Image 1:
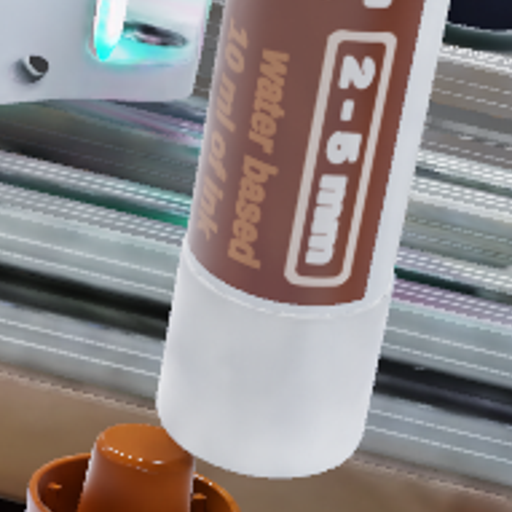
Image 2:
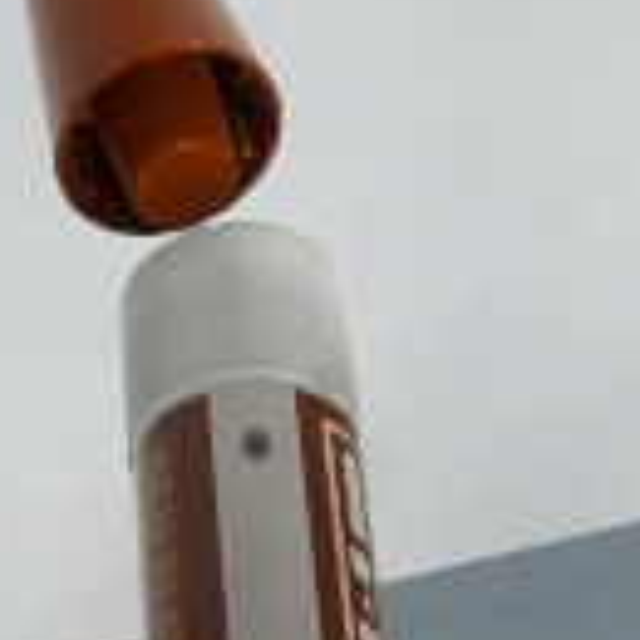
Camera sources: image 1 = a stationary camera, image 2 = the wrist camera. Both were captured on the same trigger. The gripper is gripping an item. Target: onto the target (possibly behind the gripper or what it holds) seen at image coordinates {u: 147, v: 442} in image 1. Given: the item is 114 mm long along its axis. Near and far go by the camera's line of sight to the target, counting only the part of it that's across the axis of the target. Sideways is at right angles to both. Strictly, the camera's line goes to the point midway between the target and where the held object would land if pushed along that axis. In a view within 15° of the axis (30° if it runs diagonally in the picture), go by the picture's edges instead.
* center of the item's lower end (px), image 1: (259, 417)
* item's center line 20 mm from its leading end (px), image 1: (296, 219)
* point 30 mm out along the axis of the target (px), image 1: (207, 115)
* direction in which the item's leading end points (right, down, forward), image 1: [-0.18, 0.85, 0.50]
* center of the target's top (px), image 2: (186, 188)
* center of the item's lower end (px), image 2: (230, 302)
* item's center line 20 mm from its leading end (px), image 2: (247, 491)
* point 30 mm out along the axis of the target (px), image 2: (287, 452)
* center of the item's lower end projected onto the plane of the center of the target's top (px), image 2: (217, 267)
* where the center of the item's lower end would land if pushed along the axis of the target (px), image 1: (250, 463)
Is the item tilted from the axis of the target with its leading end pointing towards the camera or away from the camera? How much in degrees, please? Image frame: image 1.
away, 11°
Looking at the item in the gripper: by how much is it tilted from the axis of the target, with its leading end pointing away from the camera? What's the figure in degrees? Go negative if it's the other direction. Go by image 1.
11
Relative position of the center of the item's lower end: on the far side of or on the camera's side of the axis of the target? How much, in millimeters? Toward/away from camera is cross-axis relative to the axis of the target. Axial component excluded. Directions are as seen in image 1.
camera's side, 0.4 mm
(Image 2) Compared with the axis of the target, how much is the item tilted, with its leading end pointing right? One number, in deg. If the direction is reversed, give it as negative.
11
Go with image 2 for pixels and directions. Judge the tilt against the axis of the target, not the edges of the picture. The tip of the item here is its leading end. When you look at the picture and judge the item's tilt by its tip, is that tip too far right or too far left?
The tip is too far right.
